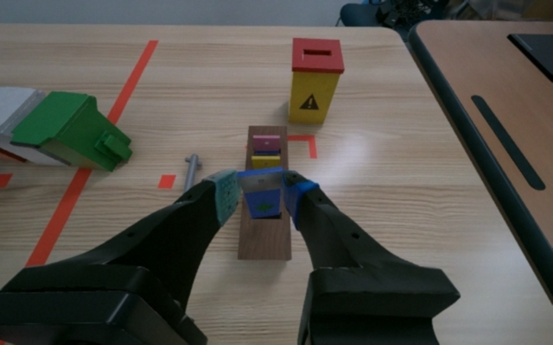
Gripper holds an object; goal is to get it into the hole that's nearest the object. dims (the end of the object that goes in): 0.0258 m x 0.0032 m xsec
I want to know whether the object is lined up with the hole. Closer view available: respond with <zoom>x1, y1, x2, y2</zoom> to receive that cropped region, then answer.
<zoom>200, 150, 300, 250</zoom>
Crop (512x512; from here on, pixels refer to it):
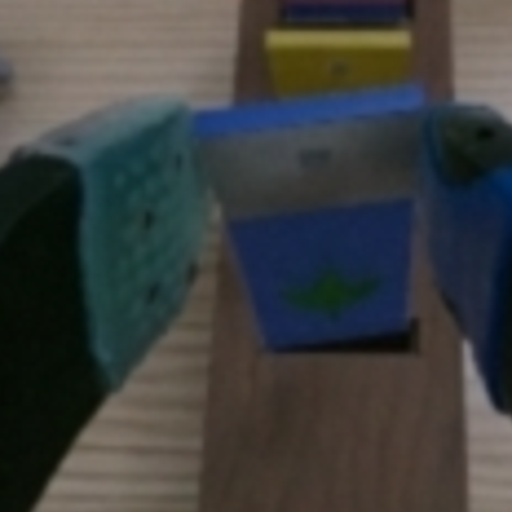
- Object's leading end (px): [335, 332]
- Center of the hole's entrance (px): [337, 337]
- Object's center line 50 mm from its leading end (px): [321, 210]
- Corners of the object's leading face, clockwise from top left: [263, 333], [405, 313], [408, 330], [264, 350]
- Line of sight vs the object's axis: 19°
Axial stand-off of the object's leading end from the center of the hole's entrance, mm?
Unclear from nearly end-on: roughly 0 to 8 mm. A look from the side would settle it.
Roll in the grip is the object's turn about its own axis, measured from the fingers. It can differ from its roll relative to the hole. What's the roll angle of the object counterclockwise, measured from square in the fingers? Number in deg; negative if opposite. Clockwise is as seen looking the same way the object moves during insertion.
8
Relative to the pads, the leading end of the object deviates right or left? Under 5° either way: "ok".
ok
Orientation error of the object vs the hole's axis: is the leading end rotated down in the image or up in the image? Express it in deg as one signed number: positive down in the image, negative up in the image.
5
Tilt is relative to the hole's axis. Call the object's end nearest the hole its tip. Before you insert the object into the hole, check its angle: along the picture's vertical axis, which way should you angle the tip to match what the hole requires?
Up
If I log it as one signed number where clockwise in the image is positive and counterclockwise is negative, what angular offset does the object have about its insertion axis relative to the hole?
-8°
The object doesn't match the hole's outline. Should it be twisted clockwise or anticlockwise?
clockwise
